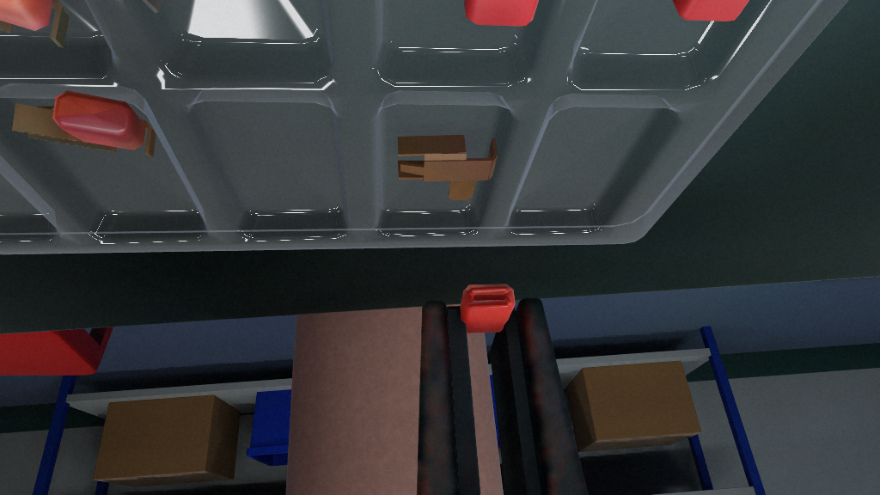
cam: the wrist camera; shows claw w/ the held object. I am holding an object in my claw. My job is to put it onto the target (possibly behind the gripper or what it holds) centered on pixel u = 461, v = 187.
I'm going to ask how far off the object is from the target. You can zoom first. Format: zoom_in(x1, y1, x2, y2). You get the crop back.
zoom_in(370, 130, 600, 360)
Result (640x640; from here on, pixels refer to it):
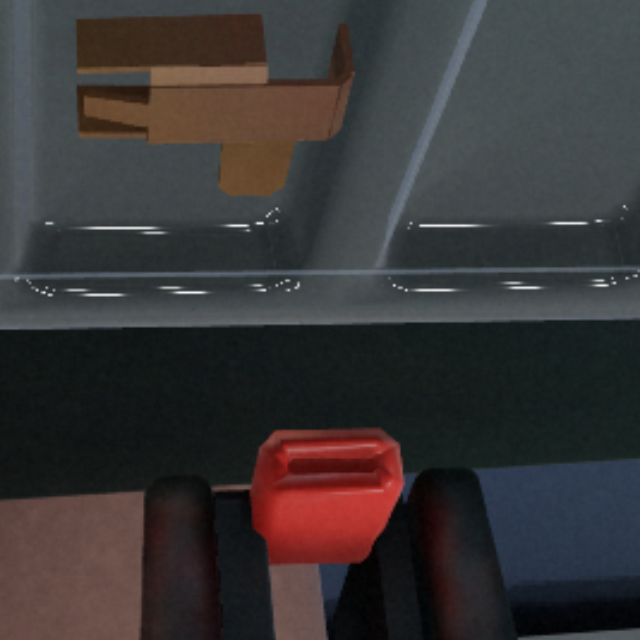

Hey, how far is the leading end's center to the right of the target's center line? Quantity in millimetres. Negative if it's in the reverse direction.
1.6

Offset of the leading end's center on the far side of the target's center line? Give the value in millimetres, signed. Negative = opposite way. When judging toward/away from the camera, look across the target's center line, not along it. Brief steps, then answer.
Leading end at (316, 466), target at (255, 161)
Gap along the axis ≈ 18.2 mm
Pushed straight on, it lands at (285, 212)
Its miss has a component of 54.1 px further from the camera
Scale that way ≈ 8.54 px/mm
Offset = 54.1 / 8.54 = 6.3 mm
So: 6.3

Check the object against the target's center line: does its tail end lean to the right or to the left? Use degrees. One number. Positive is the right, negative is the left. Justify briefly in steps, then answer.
Leading end at (316, 466)
10 mm back along its center line: (332, 627)
If it were straight, that would be at (336, 627)
The difference has a component of 4.2 px to the left
At about 17.57 px/mm, that's 4.2 / 17.57 = 0.2 mm
Its tail end leans asin(0.2 / 10) = 1° that way, so its leading end points to the right
So: -1

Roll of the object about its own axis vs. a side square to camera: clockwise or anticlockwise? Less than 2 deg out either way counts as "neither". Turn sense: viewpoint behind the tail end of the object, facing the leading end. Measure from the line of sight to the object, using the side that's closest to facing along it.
Clockwise
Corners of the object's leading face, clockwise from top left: (258, 429), (397, 426), (368, 498), (243, 502)
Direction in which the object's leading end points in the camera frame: [-0.05, -0.88, 0.47]
